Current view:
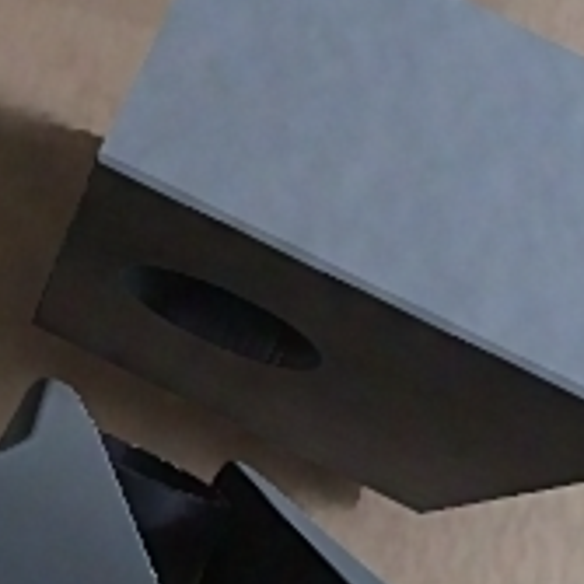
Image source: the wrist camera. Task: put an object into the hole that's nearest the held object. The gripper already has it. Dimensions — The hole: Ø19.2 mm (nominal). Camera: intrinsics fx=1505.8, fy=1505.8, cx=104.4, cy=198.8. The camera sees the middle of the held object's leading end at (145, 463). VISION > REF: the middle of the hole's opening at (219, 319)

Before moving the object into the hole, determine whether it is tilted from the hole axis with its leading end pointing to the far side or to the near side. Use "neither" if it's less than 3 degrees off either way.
near side
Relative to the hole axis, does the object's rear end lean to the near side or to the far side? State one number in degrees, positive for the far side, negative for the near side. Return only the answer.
16
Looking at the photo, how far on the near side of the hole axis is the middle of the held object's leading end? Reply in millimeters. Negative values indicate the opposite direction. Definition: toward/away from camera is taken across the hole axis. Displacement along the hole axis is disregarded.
-10
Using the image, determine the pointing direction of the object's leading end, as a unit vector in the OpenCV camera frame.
[0.42, -0.91, 0.02]
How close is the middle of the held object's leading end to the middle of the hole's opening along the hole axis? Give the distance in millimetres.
13 mm
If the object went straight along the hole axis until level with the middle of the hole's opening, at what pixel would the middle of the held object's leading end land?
(201, 339)
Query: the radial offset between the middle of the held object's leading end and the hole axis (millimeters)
10 mm
